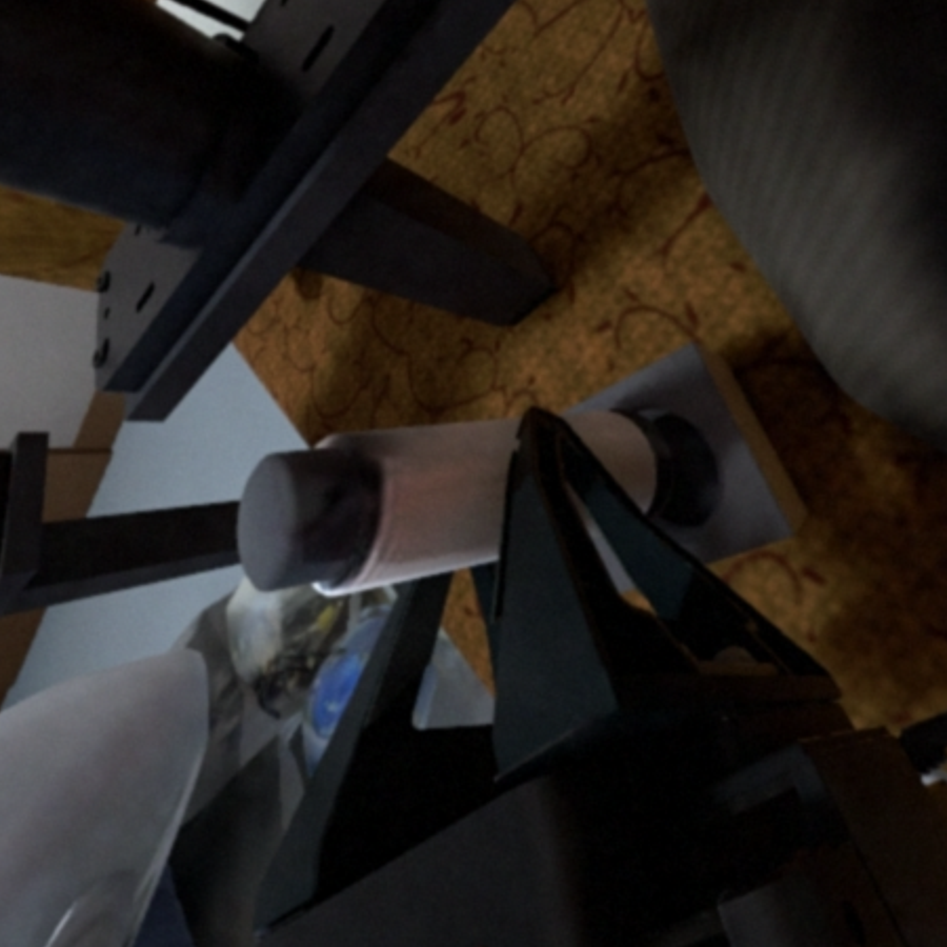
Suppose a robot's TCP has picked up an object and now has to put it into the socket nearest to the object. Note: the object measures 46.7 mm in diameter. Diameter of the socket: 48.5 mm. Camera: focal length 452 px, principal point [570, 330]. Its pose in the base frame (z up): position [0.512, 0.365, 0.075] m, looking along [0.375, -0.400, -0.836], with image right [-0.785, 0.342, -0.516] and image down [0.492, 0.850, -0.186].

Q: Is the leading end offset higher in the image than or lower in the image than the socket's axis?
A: Higher
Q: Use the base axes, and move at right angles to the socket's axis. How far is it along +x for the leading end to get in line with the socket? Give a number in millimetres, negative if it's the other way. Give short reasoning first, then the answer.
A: Move down in the image ≈ 4.6 mm, along [0.20, 0.98, 0.00]
Move farther from the camera ≈ -13.6 mm, along [0.98, -0.20, 0.00]
x: 4.6 × 0.2 + -13.6 × 0.98 = -12.4 mm
=> -12.4
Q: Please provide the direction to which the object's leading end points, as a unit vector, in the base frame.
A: [-0.07, 0.01, -1.00]
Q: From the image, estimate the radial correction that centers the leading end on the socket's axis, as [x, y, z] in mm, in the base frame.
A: [-12.4, 7.3, 0.0]
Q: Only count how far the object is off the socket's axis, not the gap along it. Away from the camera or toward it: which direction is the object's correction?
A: Toward the camera.
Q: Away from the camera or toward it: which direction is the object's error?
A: Away from the camera.
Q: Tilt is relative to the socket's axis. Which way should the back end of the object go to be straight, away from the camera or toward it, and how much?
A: Toward the camera, 4 degrees.
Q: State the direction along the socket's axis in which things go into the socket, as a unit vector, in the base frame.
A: [0.00, 0.00, -1.00]
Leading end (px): [617, 468]
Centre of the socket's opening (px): [653, 473]
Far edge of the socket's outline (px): [598, 483]
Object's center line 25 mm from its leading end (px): [582, 473]
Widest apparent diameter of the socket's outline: 135 px
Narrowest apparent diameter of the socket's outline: 119 px
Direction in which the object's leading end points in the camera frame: [0.57, 0.16, 0.80]
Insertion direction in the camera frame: [0.52, 0.19, 0.84]
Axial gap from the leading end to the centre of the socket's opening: 2.1 mm
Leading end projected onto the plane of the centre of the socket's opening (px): [619, 467]
